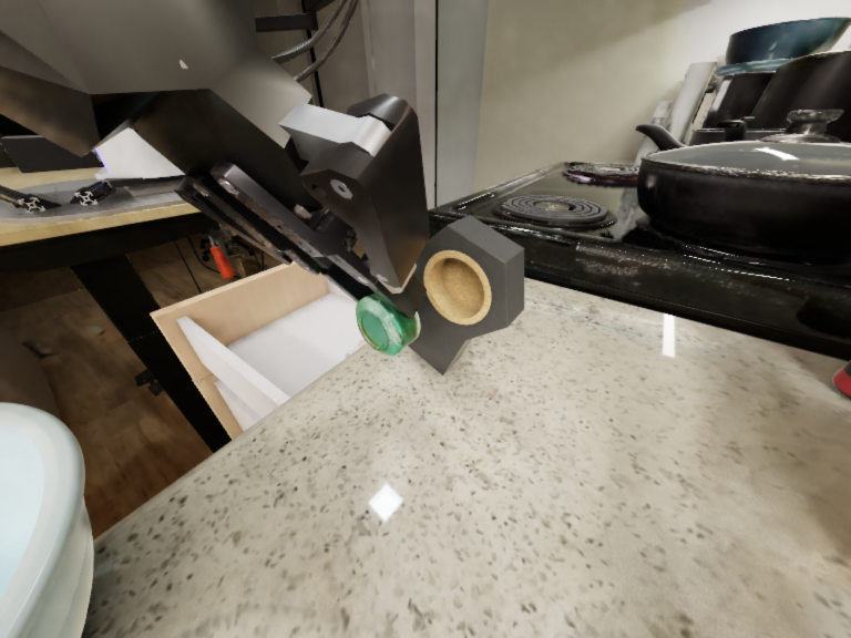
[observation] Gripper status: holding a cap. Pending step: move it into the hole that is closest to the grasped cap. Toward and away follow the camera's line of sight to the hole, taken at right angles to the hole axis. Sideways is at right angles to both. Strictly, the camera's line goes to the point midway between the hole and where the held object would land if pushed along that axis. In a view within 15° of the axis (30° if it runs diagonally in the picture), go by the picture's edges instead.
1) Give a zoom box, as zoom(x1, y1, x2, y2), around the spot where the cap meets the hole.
zoom(320, 190, 510, 380)
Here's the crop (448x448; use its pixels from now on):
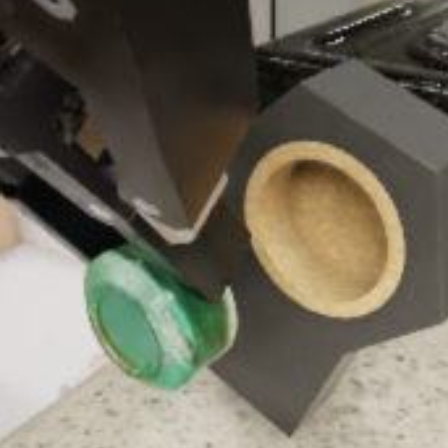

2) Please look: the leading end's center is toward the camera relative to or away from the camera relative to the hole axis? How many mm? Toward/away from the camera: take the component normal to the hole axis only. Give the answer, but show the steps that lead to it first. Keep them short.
Leading end at [184, 294], hole at [318, 234]
Gap along the axis ≈ 26.6 mm
Pushed straight in, it lands at [244, 254]
Its miss has a component of 73.1 px away from the camera
Scale that way ≈ 2.49 px/mm
Offset = 73.1 / 2.49 = 29.4 mm
Answer: away, 29.4 mm
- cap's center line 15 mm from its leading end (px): [145, 319]
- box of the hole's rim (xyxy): [257, 159, 388, 302]
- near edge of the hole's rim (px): [372, 198]
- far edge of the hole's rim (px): [273, 263]
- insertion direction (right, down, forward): [0.61, -0.46, 0.64]
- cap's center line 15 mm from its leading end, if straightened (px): [146, 319]
